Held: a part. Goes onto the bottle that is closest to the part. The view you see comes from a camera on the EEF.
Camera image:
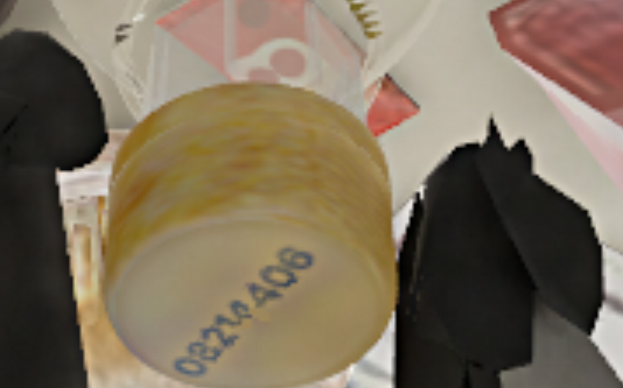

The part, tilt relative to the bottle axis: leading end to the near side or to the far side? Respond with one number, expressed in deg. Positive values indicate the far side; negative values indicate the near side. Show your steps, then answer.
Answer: If it were straight, the part would be seen about 43° from end-on
It's seen about 44° from end-on
Its rear end leans 44 - 43 = 1° to the far side, so its leading end points to the near side
Answer: -1
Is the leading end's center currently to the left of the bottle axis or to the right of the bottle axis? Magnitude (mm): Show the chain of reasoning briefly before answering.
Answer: Leading end at (248, 188), bottle at (251, 156)
Gap along the axis ≈ 1.2 mm
Pushed straight on, it lands at (248, 180)
Its miss has a component of 2.7 px left
Scale that way ≈ 9.62 px/mm
Offset = 2.7 / 9.62 = 0.3 mm
Answer: 0.3 mm left
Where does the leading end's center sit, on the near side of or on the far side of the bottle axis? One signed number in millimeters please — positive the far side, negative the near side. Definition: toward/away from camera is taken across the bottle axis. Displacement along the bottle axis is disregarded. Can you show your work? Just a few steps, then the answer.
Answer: Leading end at (248, 188), bottle at (251, 156)
Gap along the axis ≈ 1.2 mm
Pushed straight on, it lands at (248, 180)
Its miss has a component of 24.1 px to the far side
Scale that way ≈ 7.25 px/mm
Offset = 24.1 / 7.25 = 3.3 mm
Answer: 3.3
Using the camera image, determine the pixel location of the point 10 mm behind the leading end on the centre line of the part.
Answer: (249, 259)
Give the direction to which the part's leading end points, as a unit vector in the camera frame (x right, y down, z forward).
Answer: [0.03, -0.80, 0.60]
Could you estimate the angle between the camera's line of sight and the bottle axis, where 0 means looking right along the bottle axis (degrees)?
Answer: 41
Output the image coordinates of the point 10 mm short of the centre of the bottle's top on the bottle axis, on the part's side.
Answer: (251, 225)
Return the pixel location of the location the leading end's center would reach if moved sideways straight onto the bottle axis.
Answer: (251, 164)
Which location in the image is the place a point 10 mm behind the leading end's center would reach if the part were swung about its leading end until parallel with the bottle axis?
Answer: (248, 257)
